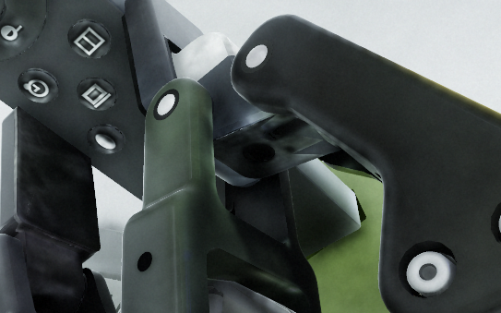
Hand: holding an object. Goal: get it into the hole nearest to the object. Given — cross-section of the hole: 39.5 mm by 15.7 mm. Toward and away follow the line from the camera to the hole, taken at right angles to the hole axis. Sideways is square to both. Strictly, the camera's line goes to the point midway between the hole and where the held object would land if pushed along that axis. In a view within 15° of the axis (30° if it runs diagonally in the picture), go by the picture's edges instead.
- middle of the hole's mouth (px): (306, 238)
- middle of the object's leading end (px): (306, 238)
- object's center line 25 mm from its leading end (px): (252, 194)
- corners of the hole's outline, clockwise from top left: (253, 255), (351, 184), (367, 218), (262, 291)
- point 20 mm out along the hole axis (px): (266, 204)
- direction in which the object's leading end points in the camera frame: [0.67, 0.54, 0.51]
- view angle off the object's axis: 51°
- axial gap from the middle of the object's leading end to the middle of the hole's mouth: 1.8 mm
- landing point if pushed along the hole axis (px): (309, 240)
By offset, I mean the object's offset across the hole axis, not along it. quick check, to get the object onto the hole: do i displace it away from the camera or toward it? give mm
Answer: away from the camera, 1.8 mm
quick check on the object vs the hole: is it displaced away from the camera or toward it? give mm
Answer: toward the camera, 1.8 mm
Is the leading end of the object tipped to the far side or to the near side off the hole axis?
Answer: near side
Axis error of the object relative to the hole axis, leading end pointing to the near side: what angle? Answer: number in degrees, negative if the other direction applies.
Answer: 2
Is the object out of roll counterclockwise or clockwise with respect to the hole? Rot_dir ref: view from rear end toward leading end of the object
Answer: clockwise
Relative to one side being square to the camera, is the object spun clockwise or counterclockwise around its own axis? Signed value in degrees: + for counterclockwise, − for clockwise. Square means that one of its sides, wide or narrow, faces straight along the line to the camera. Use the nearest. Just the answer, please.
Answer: -32
